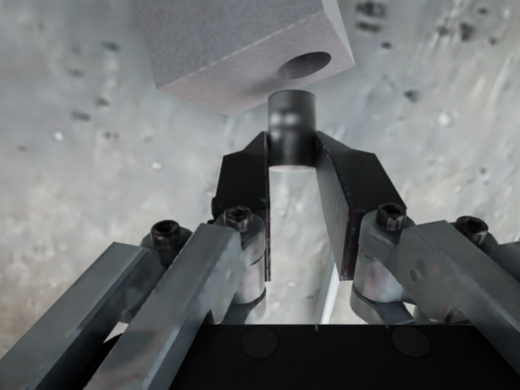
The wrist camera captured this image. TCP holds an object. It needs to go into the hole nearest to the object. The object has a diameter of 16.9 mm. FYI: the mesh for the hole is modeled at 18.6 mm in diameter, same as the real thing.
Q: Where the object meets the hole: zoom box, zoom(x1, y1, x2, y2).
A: zoom(190, 30, 360, 200)
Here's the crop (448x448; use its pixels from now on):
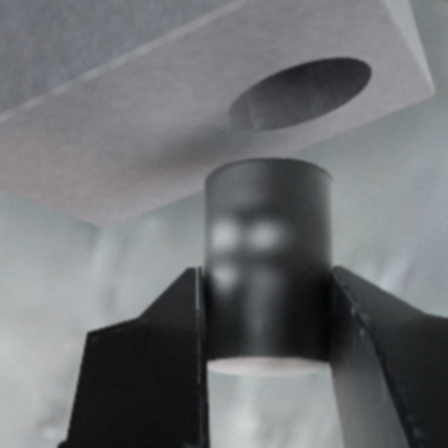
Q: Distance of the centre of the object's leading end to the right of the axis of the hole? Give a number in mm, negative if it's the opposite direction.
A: -6.5
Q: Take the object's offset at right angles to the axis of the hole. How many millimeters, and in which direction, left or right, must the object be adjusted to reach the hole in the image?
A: 6.5 mm, right
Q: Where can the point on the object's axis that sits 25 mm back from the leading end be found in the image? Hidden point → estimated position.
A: (266, 366)
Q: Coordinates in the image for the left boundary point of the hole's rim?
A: (228, 120)
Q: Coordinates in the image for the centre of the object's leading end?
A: (268, 178)
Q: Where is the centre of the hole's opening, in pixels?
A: (299, 96)
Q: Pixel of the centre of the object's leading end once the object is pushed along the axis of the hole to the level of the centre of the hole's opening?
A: (254, 127)
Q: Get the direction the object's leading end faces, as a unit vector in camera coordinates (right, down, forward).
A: [0.02, -1.00, 0.07]
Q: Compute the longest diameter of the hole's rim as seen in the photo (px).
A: 151 px
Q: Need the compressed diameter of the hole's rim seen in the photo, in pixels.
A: 57 px
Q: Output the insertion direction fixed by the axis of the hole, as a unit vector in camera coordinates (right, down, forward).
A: [-0.25, -0.96, 0.09]
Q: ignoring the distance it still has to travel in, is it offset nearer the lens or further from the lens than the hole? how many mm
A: further from the lens, 5.3 mm
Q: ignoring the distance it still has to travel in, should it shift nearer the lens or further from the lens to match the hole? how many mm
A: nearer the lens, 5.3 mm
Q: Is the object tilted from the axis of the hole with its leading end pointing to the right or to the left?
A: Right
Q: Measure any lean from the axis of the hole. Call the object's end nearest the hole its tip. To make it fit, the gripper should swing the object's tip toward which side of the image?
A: Left
